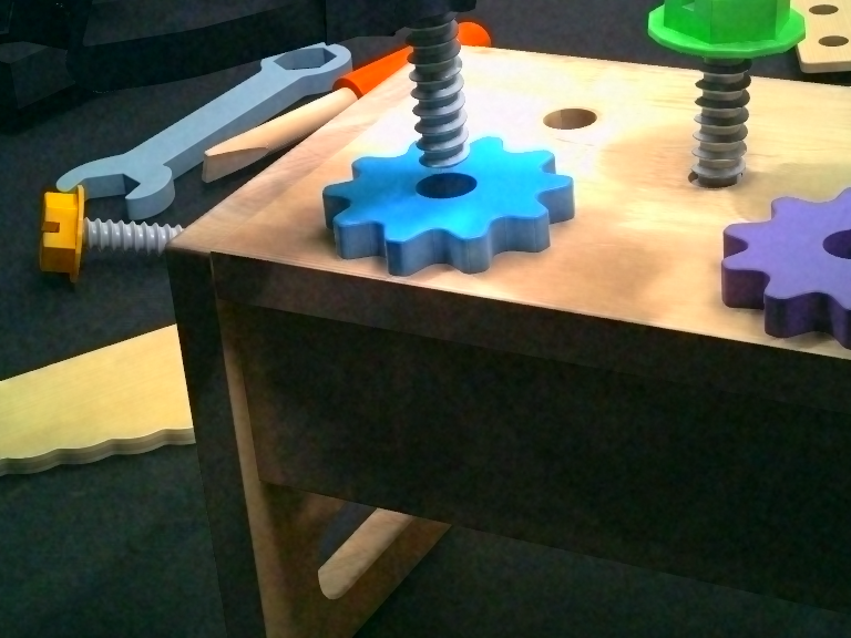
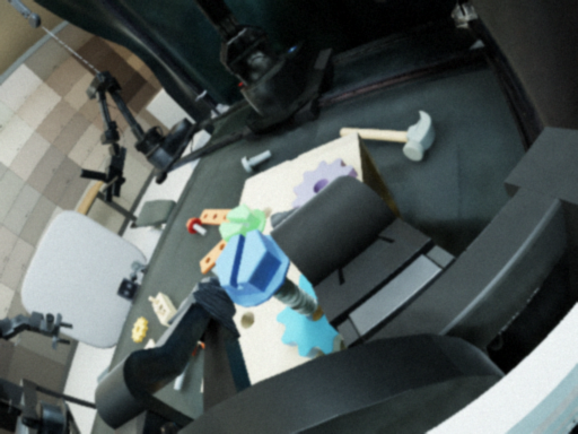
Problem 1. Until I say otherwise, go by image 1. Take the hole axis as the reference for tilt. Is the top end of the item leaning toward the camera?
Yes
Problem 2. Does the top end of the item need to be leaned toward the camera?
No
